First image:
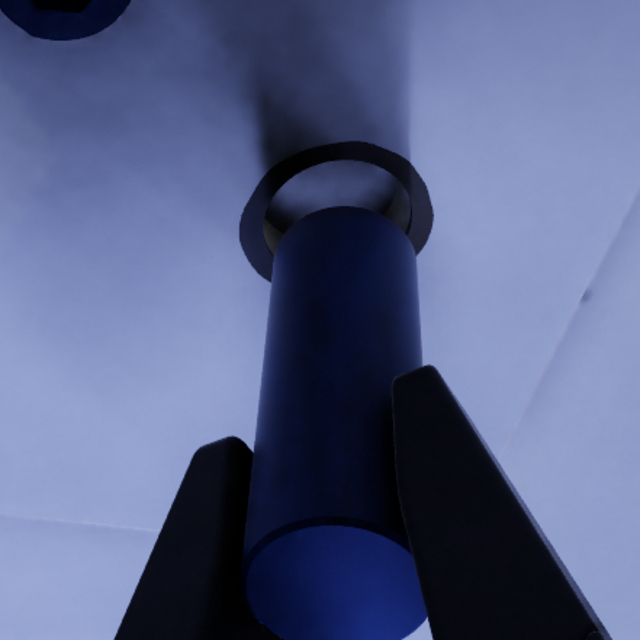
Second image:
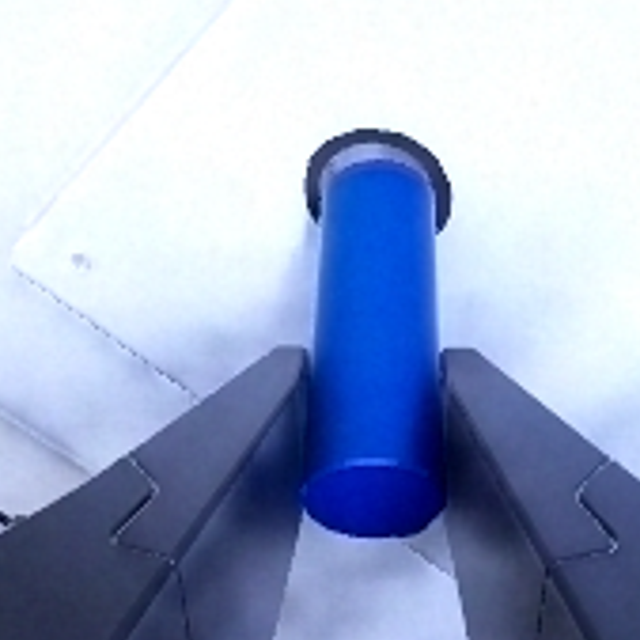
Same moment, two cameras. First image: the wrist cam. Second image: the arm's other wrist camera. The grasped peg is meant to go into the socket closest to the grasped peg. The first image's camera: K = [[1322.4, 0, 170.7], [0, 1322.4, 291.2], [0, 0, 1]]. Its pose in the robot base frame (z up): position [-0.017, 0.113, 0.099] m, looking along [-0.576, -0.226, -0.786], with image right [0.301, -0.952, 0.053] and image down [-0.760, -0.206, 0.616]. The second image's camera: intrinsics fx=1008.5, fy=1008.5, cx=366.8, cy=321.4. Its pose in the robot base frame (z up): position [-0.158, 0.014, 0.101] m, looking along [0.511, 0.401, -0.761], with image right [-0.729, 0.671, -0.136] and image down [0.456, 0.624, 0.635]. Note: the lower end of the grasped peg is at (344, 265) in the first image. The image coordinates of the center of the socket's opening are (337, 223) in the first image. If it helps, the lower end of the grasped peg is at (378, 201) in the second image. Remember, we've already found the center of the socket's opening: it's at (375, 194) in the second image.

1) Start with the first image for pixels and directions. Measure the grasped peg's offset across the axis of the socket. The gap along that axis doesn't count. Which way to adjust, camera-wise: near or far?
Near.

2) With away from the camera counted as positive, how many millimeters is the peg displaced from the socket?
2.3 mm

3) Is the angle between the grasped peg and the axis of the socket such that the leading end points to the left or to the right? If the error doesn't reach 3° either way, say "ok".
Right

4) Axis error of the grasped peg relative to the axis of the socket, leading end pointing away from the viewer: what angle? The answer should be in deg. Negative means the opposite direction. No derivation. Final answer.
7

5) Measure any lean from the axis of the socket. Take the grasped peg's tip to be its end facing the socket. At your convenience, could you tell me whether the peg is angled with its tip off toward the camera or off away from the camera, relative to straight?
Away
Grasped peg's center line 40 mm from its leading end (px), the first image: (335, 512)
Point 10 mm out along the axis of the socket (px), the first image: (351, 276)
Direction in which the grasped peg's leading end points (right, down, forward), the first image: [0.13, -0.56, 0.82]
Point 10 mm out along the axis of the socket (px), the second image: (366, 233)
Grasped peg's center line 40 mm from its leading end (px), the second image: (376, 433)
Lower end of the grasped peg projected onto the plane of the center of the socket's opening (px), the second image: (382, 182)
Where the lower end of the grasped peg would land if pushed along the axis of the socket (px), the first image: (338, 239)

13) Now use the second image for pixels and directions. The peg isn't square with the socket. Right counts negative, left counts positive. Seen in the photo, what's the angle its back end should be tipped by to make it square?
9°

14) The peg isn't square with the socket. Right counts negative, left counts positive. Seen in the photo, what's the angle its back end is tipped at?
-9°

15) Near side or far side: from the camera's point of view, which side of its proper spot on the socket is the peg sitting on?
Near side

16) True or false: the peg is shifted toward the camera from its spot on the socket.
True

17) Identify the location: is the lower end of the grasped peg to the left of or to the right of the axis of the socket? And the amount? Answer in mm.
Right, 0.5 mm
